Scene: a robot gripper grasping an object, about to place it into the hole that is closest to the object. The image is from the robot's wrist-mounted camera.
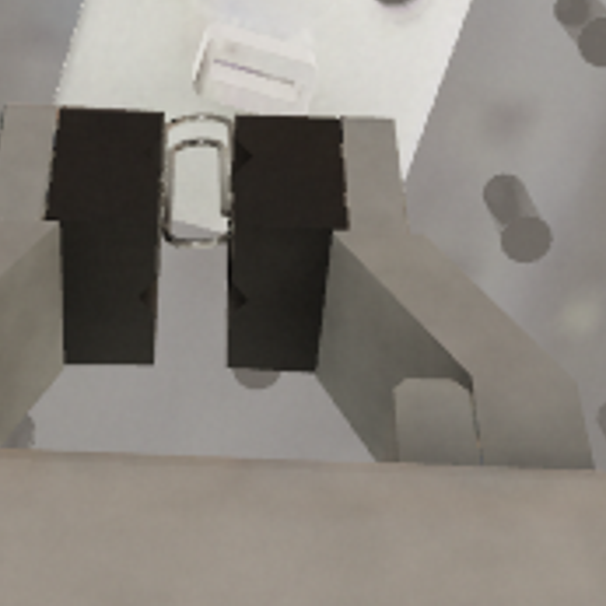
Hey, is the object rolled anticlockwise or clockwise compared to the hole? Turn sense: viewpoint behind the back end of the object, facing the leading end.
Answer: Anticlockwise
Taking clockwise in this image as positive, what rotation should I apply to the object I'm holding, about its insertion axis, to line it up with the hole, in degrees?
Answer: +22°
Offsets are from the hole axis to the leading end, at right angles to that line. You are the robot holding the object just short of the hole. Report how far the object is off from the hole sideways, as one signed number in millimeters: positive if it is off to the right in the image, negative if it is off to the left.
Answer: -6.2 mm
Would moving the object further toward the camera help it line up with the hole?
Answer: Yes
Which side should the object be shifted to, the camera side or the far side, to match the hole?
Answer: The camera side, 2.4 mm.
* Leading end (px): (197, 116)
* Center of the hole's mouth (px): (255, 81)
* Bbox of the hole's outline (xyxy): [208, 58, 302, 103]
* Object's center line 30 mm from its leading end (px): (195, 225)
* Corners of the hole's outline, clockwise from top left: (215, 58), (302, 84), (296, 103), (208, 78)
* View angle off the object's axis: 18 deg
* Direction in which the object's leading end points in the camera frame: [0.01, -0.31, 0.95]
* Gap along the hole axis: 3.7 mm
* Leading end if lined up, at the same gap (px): (256, 91)
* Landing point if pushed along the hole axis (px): (198, 105)
